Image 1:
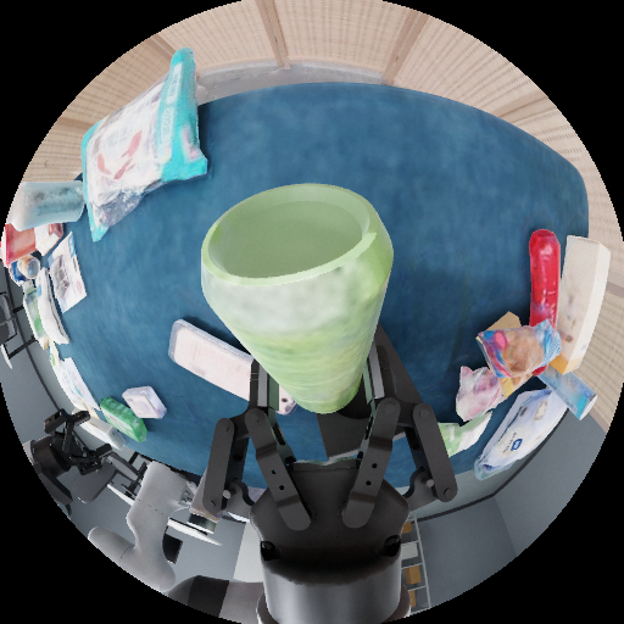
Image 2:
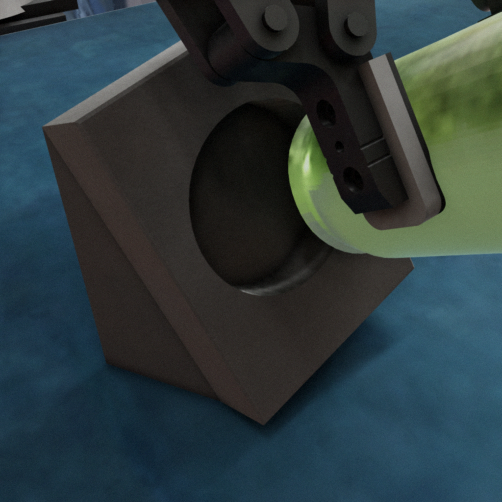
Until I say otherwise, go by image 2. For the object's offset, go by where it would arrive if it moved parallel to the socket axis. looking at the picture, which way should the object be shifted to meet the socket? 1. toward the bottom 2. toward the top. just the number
1

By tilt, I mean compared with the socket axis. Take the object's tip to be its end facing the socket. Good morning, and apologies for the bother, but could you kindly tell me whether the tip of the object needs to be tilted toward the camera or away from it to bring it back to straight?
Toward

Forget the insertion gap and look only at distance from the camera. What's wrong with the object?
Too far from the camera.

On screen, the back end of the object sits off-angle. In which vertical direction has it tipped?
Up
